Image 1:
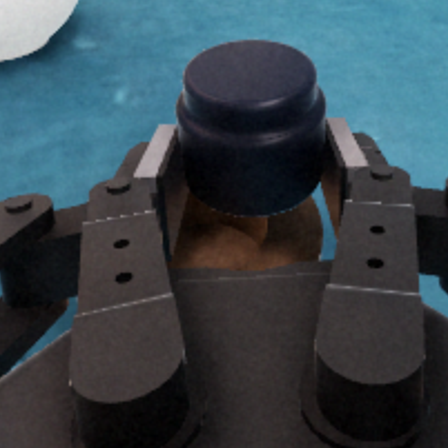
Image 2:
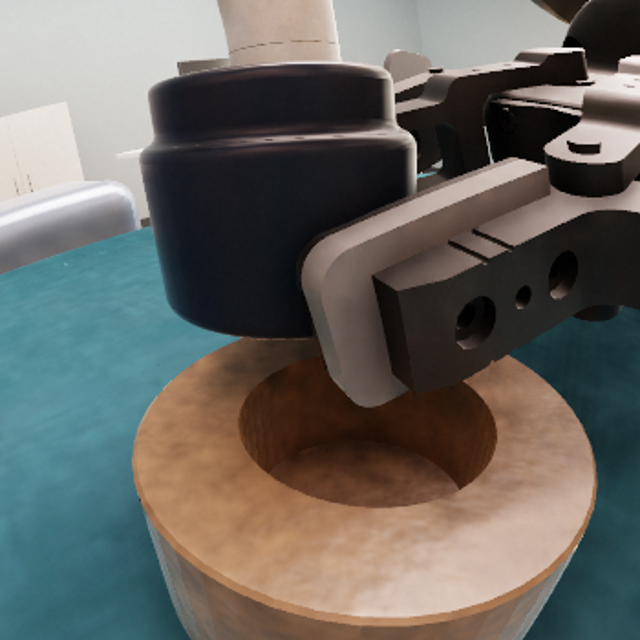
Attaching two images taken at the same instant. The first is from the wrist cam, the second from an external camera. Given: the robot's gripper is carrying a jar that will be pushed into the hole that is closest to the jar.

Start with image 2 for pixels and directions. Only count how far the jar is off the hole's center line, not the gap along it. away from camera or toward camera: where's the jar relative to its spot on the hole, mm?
away from camera, 12.4 mm
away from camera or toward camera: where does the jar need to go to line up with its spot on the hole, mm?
toward camera, 12.4 mm
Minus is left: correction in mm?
12.4 mm
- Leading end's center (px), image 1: (254, 170)
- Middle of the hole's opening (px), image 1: (198, 224)
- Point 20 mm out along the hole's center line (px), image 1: (194, 172)
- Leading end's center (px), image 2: (288, 289)
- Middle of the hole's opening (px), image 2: (368, 413)
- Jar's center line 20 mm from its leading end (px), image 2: (279, 167)
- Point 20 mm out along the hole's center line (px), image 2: (372, 290)
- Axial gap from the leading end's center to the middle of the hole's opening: 15.9 mm
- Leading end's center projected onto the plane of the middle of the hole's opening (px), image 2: (294, 373)
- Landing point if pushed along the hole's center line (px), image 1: (254, 210)
